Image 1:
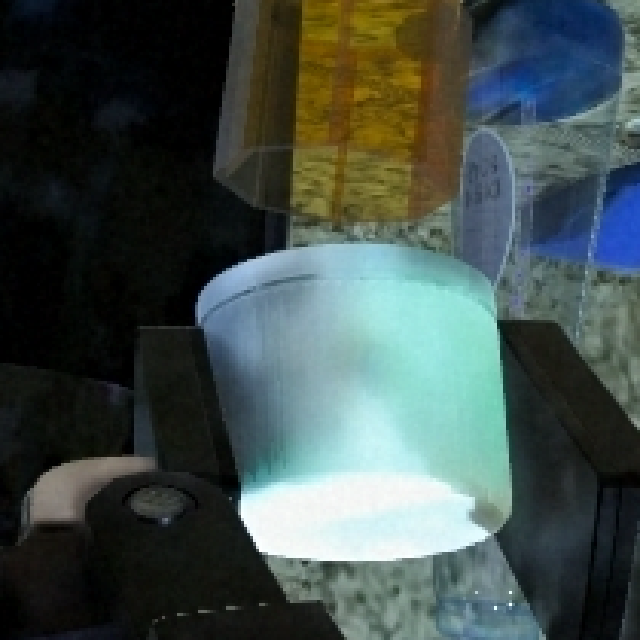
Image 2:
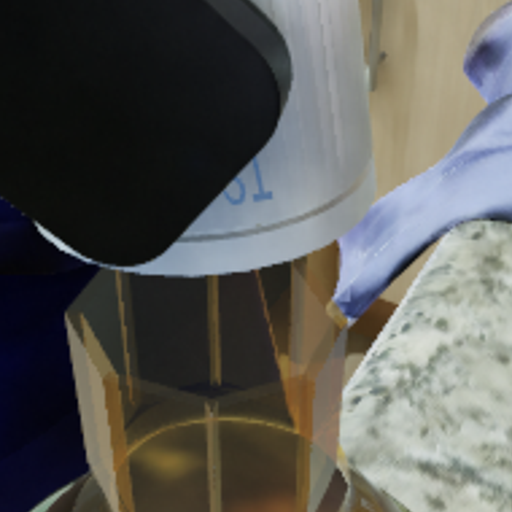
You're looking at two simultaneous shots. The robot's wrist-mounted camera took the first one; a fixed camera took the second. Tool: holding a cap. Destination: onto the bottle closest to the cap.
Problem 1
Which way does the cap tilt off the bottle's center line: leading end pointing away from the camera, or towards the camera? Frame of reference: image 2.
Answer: towards
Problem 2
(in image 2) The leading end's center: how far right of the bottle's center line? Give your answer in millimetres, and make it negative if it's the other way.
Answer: 0.2
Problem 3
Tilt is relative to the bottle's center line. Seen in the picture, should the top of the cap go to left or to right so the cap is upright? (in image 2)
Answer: right
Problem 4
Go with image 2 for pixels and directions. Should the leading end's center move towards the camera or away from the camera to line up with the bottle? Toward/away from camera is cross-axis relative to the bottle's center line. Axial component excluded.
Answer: towards
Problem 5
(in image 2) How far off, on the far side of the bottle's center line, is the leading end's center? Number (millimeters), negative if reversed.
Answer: 2.3
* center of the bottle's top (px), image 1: (333, 186)
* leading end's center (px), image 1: (342, 304)
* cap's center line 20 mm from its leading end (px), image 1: (348, 481)
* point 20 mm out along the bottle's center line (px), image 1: (314, 360)
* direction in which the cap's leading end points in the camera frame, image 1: [0.04, -0.91, 0.42]
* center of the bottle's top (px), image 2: (211, 316)
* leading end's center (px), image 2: (208, 189)
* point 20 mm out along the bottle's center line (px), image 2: (205, 139)
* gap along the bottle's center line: 13.4 mm
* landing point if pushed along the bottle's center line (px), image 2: (212, 301)
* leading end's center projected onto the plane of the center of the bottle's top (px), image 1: (354, 188)
